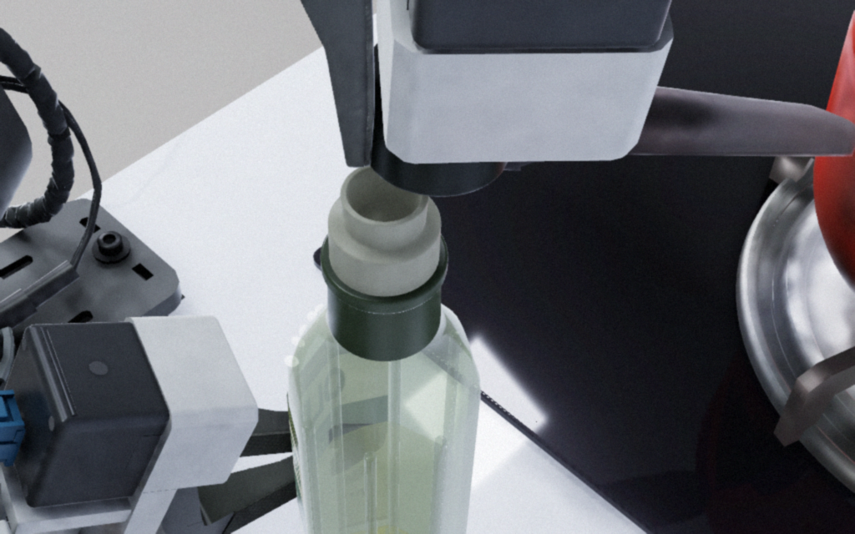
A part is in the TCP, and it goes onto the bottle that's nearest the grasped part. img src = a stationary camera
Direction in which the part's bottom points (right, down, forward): [-0.04, 0.73, 0.69]
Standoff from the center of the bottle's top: 7.9 mm
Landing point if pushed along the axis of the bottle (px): (435, 177)
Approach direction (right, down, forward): [-0.04, 0.64, 0.77]
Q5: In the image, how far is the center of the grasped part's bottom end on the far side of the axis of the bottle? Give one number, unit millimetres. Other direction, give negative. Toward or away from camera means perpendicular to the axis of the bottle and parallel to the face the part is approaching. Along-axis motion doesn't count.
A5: 5.1
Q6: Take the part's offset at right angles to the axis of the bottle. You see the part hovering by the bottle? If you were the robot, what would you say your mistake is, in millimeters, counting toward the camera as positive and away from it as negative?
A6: -5.1 mm
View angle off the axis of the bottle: 43°
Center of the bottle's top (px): (384, 192)
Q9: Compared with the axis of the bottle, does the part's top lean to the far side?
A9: Yes
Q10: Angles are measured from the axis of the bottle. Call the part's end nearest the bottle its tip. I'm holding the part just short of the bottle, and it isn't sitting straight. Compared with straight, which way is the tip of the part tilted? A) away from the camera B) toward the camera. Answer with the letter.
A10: B
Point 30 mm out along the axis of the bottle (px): (386, 87)
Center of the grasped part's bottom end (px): (436, 151)
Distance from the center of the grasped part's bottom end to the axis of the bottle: 11.8 mm
